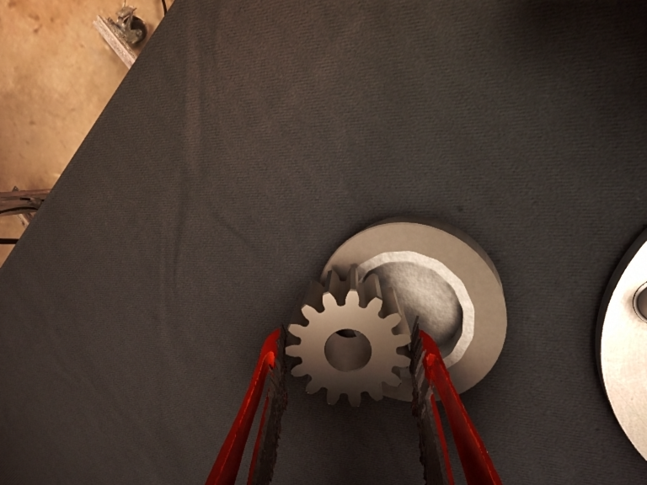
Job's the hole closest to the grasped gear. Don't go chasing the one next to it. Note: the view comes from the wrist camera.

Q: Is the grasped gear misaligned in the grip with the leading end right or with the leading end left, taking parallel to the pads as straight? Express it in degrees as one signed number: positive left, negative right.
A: -1
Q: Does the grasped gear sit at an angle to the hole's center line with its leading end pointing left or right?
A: left
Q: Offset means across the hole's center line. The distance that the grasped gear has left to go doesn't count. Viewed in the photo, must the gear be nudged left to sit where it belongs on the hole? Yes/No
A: No
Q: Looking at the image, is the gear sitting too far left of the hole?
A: Yes
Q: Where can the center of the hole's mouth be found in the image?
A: (403, 316)
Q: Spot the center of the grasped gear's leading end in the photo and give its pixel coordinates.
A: (348, 319)
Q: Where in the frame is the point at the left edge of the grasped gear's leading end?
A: (294, 318)
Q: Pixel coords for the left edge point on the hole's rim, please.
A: (349, 308)
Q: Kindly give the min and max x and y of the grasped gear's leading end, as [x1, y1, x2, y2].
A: [294, 267, 403, 368]
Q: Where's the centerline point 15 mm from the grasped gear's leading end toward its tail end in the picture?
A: (348, 336)
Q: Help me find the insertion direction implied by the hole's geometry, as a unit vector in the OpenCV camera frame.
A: [0.35, -0.20, 0.92]
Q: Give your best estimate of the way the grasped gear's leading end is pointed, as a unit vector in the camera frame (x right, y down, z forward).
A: [0.07, -0.22, 0.97]
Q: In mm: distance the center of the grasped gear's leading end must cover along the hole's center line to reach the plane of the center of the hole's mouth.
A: 6.8 mm
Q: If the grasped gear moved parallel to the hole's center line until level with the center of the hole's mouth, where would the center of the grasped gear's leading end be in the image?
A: (353, 313)
